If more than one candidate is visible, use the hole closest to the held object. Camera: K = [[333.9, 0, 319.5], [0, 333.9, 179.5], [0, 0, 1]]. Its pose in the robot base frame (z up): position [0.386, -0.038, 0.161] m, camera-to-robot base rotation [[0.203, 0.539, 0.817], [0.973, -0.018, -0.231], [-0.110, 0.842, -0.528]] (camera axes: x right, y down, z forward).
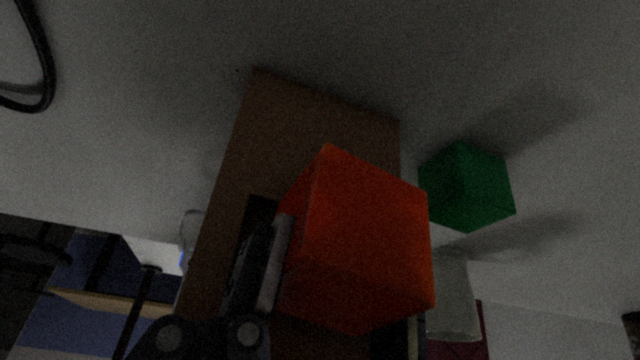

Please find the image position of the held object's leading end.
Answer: [315, 265]
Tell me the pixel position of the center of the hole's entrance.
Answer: [289, 253]
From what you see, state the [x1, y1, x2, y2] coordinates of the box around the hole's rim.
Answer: [222, 193, 340, 318]
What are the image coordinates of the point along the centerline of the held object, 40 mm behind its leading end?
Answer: [363, 228]
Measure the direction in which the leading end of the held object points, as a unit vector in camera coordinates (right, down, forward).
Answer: [-0.46, 0.53, 0.71]
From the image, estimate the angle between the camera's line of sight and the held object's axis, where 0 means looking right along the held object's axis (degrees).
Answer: 34°
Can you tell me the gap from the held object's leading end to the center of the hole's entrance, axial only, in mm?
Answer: 15.4 mm
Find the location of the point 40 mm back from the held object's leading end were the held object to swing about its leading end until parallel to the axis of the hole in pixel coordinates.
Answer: [354, 238]
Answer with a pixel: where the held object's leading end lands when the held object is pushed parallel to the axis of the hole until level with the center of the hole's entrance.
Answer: [304, 273]
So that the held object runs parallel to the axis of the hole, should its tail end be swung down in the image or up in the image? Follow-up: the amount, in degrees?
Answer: Down, 7°
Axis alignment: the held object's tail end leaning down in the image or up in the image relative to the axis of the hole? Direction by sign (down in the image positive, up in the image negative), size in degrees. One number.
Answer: -7
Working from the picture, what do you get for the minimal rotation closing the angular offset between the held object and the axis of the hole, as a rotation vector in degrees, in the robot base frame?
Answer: [4, 6, 6]
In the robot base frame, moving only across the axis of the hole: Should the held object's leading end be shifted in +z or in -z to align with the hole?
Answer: -z
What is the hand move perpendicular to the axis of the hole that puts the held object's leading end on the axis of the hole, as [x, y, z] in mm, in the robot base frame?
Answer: [-5.1, -7.8, -8.5]
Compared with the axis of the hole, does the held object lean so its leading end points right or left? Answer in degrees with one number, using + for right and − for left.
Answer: -6
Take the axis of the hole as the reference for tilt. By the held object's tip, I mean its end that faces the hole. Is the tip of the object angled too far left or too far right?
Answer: Too far left
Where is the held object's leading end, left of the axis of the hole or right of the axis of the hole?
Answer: Right
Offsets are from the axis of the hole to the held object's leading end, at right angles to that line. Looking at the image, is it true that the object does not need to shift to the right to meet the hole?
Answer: Yes
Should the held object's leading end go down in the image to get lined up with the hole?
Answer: No
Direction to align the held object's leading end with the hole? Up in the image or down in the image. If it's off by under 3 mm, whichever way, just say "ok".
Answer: Up
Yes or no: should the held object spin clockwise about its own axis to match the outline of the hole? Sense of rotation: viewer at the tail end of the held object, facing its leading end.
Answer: No
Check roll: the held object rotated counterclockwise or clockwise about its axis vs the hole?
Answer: Clockwise
